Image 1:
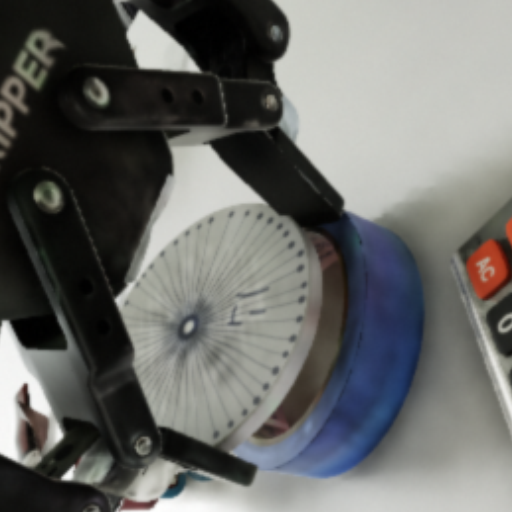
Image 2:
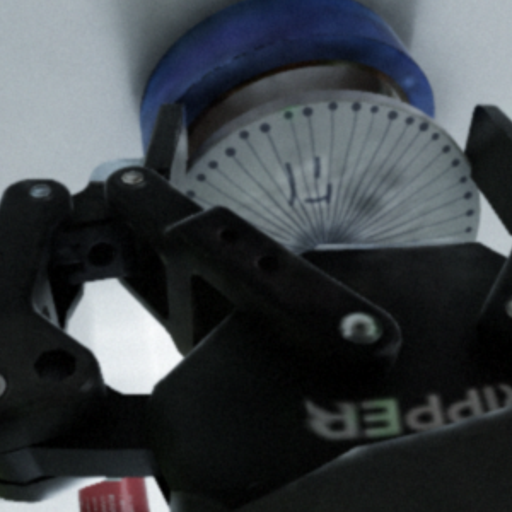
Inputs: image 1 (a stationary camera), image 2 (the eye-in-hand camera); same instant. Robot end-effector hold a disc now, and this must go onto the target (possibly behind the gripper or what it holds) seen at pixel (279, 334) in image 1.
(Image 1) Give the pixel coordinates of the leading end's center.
[206, 336]
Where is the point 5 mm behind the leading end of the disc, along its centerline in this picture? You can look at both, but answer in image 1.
[197, 330]
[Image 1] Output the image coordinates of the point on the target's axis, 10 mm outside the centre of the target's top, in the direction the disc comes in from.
[255, 327]
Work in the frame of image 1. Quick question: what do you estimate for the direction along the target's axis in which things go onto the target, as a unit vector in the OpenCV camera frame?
[0.83, 0.20, 0.52]
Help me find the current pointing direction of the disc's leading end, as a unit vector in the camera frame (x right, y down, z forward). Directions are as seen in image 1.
[0.59, 0.37, 0.72]
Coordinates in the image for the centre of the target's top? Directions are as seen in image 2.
[298, 158]
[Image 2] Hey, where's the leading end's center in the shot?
[322, 235]
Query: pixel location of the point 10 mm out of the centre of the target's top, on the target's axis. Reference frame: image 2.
[306, 181]
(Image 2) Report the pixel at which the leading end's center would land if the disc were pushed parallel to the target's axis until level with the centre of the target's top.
[304, 187]
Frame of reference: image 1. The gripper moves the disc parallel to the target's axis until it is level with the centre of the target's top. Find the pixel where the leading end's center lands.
[256, 350]
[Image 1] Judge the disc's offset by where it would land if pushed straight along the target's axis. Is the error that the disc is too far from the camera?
Yes
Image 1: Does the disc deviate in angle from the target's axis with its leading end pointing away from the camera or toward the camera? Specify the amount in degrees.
Away, 15 degrees
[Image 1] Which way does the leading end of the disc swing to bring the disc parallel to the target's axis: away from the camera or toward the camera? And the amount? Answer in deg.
Toward, 15 degrees
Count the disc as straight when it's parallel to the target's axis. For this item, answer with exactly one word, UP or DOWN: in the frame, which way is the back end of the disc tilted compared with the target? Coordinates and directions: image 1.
UP
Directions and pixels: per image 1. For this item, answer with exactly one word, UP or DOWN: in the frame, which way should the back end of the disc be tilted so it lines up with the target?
DOWN
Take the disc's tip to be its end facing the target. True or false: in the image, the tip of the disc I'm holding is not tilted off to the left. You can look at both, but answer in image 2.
True
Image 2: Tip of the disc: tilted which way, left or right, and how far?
4° to the right
